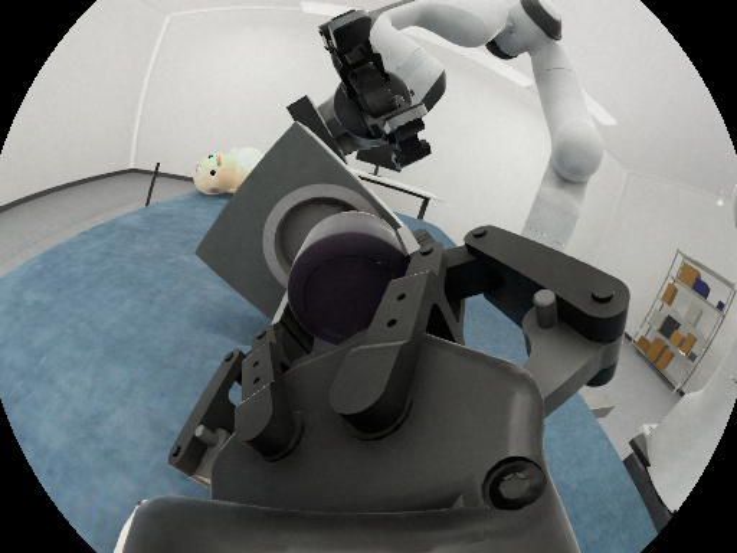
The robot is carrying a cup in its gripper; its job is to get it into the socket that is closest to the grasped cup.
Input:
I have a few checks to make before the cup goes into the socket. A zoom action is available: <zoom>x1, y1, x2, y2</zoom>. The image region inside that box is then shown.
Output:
<zoom>210, 50, 500, 340</zoom>
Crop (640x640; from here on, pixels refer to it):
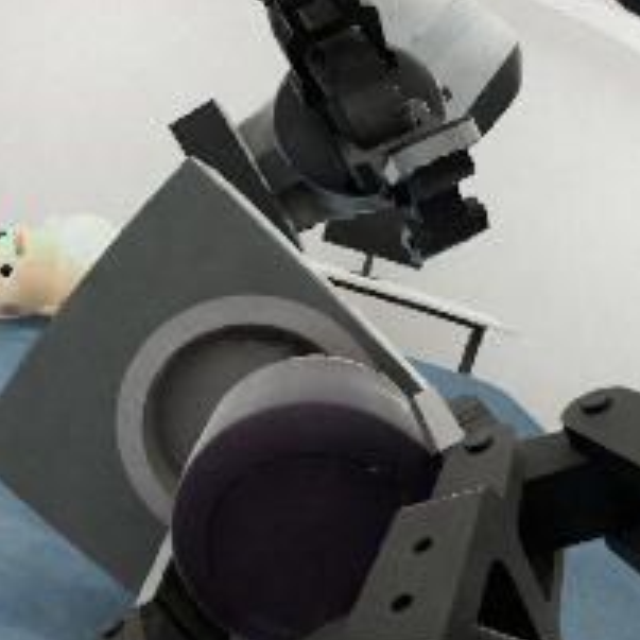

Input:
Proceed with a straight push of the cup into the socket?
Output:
No. Shift the cup 18.6 mm left and 1.1 mm closer to the camera. Then push it straight in.

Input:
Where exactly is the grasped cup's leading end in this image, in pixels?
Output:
(317, 466)

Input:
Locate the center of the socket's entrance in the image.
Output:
(251, 435)

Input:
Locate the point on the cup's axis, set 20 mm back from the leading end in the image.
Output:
(316, 501)

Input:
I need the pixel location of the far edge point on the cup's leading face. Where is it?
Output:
(295, 562)

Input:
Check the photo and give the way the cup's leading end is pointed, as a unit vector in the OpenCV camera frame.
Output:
[-0.03, -0.43, 0.90]

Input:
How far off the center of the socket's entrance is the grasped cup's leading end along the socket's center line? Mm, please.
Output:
9.4 mm

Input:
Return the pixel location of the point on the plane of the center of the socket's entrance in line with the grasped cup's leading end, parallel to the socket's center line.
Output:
(318, 453)

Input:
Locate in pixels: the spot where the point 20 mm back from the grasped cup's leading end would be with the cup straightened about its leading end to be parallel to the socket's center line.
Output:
(316, 500)
